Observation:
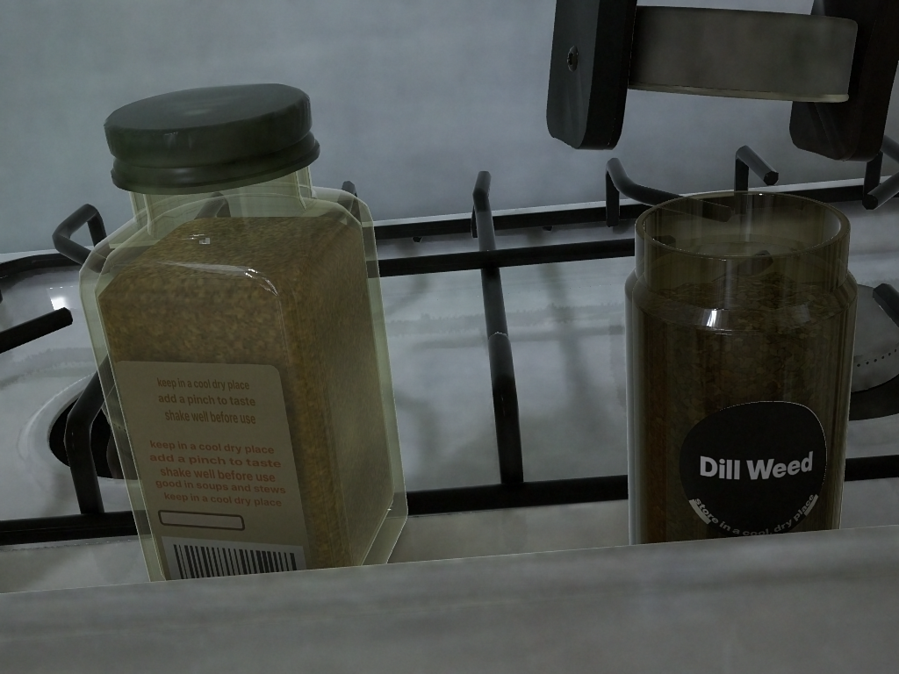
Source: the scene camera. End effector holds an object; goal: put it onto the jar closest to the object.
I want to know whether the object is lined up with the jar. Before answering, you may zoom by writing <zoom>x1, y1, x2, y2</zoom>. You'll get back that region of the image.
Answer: <zoom>389, 0, 899, 510</zoom>
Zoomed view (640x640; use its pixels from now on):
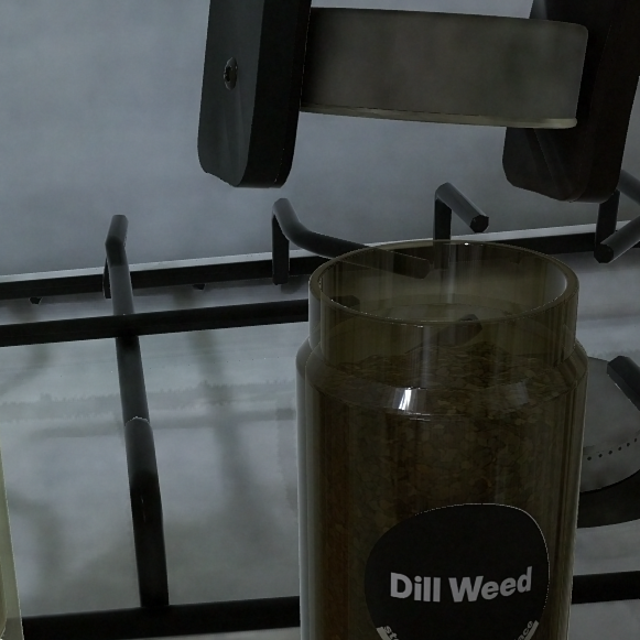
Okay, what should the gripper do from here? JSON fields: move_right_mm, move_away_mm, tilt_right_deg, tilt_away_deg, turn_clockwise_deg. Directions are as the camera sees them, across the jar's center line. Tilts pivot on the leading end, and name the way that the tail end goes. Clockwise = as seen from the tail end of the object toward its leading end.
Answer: {"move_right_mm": 4.8, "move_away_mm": -0.9, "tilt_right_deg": -6, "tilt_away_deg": -11, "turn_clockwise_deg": 0}
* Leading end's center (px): (410, 115)
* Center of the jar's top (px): (440, 278)
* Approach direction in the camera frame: [0.09, 0.91, 0.41]
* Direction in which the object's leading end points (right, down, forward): [-0.06, 0.96, 0.27]
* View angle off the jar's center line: 71 degrees
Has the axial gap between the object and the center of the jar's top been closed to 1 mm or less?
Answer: No
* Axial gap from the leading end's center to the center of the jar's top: 24.4 mm
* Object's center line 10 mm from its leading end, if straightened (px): (411, 44)
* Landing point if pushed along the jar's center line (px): (407, 276)
